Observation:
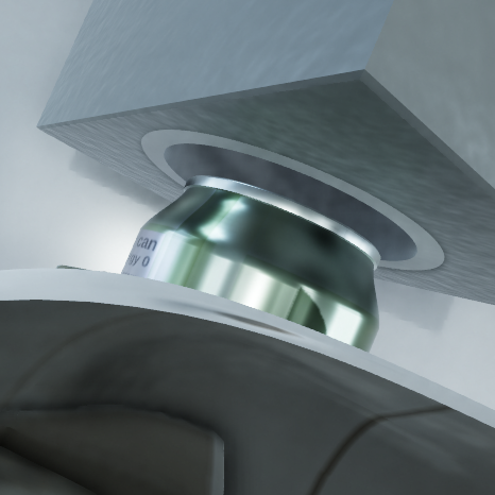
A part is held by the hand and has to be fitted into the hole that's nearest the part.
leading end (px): (281, 220)
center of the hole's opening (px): (284, 207)
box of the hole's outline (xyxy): [163, 143, 417, 260]
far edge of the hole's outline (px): (275, 229)
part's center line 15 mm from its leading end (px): (258, 273)
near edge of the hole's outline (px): (299, 172)
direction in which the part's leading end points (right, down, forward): [0.40, -0.92, 0.04]
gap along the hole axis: 4.6 mm
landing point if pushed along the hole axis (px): (288, 204)
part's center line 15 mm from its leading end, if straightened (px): (258, 273)
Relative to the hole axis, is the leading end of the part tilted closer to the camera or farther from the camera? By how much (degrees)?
0.1° closer
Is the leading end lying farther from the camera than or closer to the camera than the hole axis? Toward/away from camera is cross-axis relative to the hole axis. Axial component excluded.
closer
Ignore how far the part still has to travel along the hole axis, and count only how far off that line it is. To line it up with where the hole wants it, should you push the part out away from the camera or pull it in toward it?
Push out
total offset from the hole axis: 4.4 mm
